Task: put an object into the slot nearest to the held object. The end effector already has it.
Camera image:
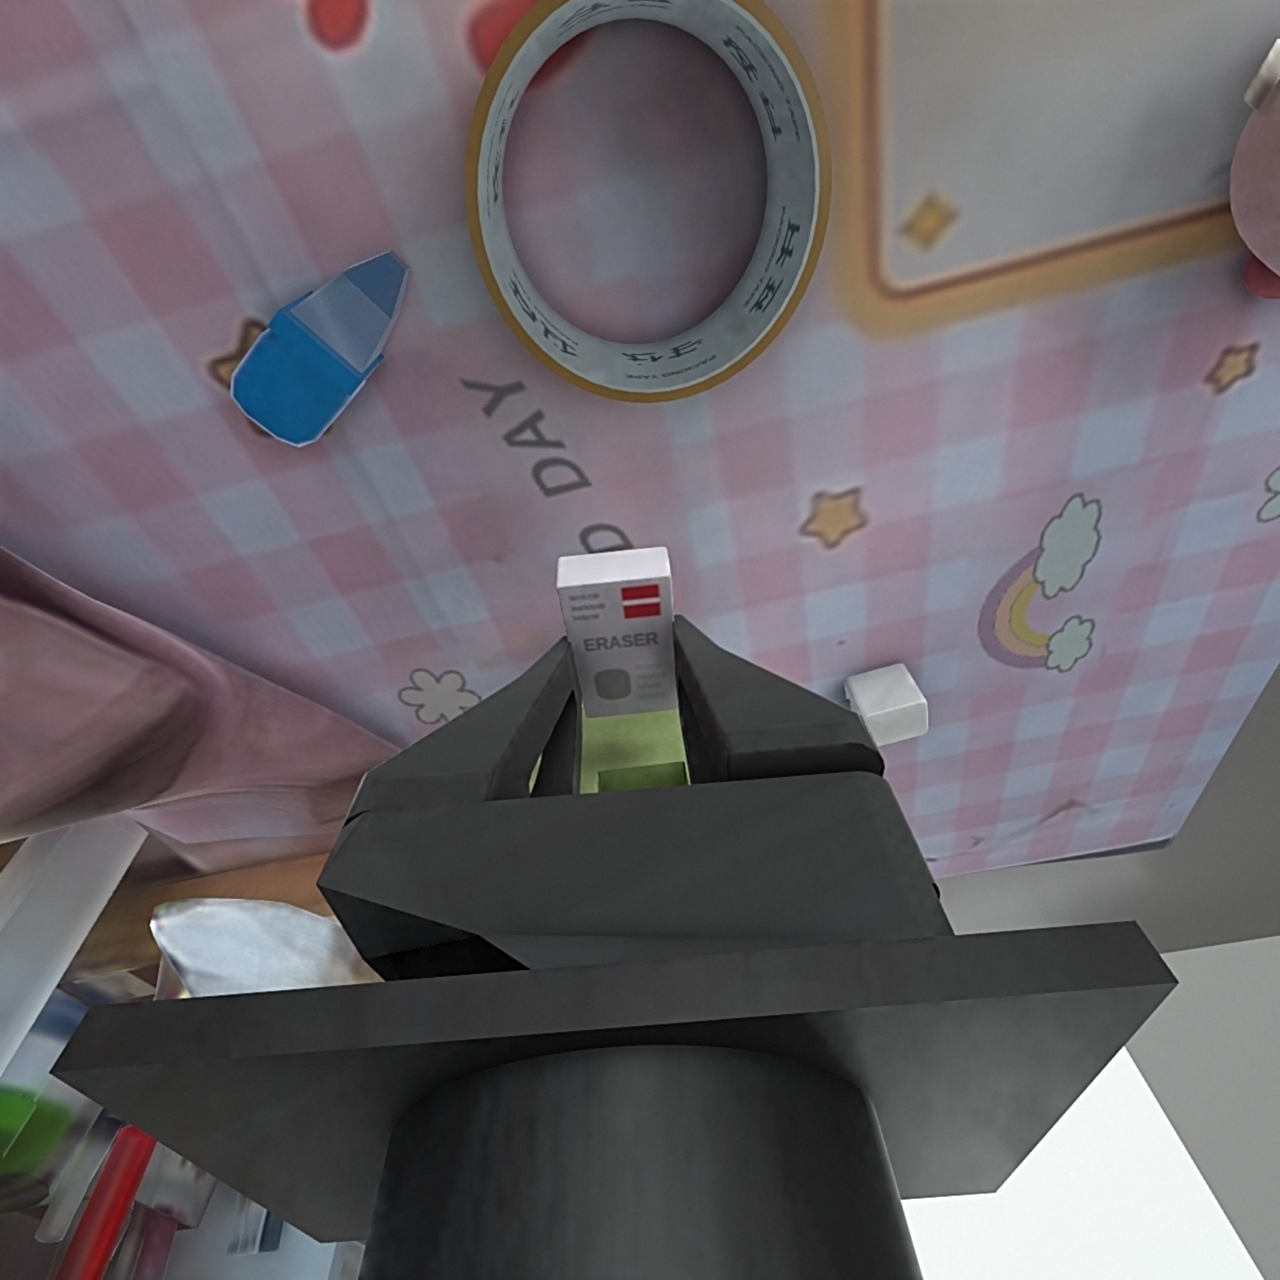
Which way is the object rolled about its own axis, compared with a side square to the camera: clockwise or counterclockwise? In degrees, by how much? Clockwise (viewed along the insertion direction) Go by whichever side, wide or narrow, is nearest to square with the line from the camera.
clockwise, 3°
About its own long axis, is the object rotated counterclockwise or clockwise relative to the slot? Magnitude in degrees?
clockwise, 1°
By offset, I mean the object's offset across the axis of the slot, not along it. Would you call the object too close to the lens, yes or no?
No
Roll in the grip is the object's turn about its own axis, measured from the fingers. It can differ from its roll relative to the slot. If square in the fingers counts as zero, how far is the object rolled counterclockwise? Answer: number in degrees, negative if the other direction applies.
+1
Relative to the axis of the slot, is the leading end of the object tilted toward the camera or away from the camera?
away
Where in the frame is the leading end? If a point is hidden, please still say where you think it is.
(631, 699)
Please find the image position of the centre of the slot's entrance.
(642, 783)
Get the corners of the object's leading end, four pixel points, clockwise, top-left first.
(585, 688), (674, 679), (679, 710), (585, 719)
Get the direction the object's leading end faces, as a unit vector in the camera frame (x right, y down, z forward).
[0.08, 0.71, 0.70]
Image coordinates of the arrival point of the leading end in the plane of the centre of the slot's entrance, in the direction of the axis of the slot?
(641, 774)
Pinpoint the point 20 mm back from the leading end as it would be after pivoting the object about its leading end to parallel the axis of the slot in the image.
(623, 642)
